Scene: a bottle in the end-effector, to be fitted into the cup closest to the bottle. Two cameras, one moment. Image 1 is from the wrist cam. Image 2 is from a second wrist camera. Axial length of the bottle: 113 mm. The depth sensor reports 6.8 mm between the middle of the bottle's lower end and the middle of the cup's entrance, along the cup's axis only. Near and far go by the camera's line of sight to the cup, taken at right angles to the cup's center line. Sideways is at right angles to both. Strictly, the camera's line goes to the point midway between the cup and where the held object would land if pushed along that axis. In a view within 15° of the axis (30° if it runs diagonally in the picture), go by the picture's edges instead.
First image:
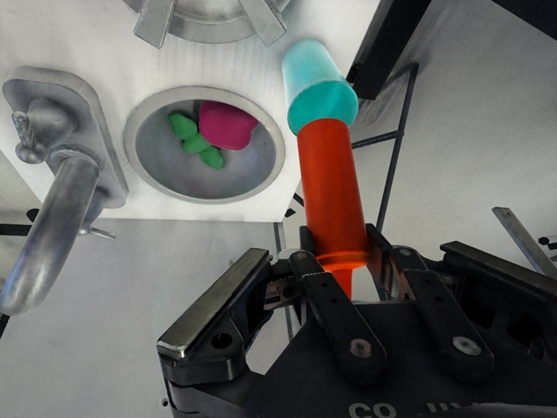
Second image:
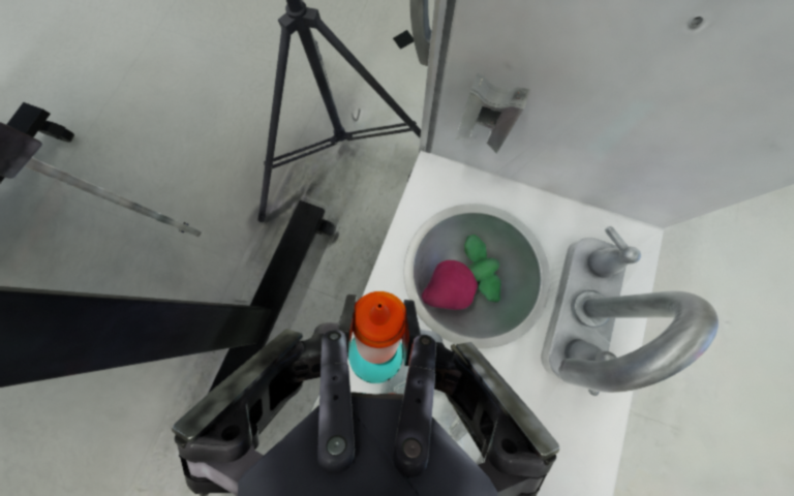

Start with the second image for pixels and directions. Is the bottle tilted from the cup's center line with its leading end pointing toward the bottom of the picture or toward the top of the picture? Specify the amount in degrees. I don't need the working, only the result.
down, 13°
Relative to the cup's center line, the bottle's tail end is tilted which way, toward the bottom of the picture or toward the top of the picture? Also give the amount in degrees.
up, 13°
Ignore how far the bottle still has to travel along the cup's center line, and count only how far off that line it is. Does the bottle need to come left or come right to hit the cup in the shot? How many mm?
Left, 1.7 mm
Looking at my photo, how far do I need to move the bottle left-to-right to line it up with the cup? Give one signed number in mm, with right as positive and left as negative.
-1.7 mm
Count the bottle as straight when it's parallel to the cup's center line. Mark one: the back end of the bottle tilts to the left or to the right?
right
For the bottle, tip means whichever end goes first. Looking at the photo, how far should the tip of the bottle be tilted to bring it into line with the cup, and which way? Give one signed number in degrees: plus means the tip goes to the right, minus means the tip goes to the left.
5°
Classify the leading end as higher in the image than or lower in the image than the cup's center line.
higher
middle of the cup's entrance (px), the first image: [322, 114]
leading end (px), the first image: [322, 134]
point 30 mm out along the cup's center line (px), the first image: [333, 144]
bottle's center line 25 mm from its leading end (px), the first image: [326, 165]
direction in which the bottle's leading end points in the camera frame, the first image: [-0.06, -0.93, 0.35]
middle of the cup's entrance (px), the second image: [375, 354]
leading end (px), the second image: [377, 342]
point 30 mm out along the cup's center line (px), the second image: [372, 358]
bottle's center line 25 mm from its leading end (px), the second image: [377, 336]
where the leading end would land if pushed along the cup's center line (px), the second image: [377, 341]
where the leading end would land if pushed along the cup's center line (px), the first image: [320, 127]
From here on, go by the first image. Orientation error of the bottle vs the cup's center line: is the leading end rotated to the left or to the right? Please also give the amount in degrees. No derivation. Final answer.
right, 8°
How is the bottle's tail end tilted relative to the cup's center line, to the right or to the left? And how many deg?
left, 8°
